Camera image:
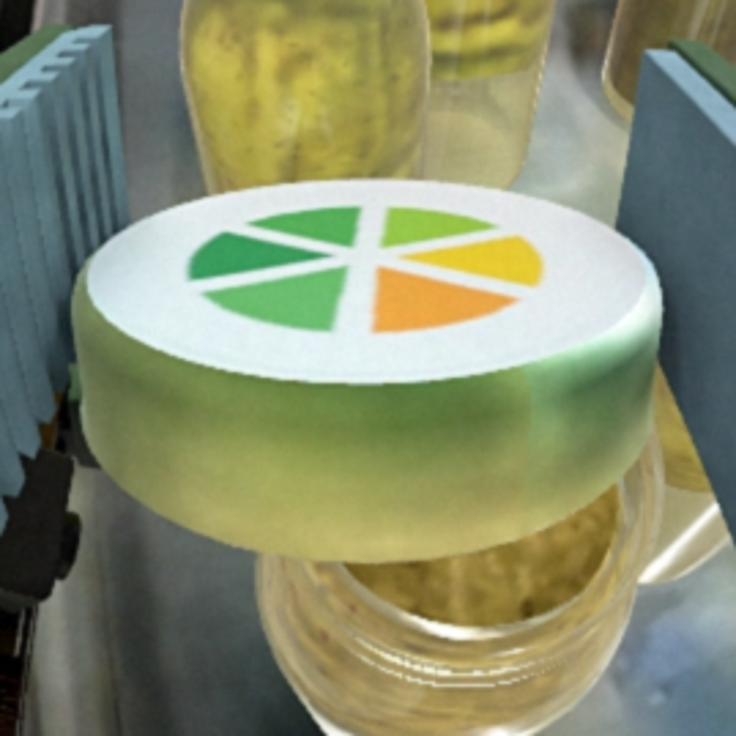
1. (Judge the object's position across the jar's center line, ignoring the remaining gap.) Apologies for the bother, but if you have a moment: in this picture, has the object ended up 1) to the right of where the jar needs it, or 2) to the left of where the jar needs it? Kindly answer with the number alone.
2

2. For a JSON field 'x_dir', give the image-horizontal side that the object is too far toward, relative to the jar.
left

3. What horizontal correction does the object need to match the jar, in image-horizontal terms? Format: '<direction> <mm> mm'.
right 12 mm

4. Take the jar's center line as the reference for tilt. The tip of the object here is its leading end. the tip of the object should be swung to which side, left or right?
left

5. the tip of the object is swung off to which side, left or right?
right

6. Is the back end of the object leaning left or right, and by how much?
Left, 5°

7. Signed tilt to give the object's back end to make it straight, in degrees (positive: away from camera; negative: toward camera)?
-33°
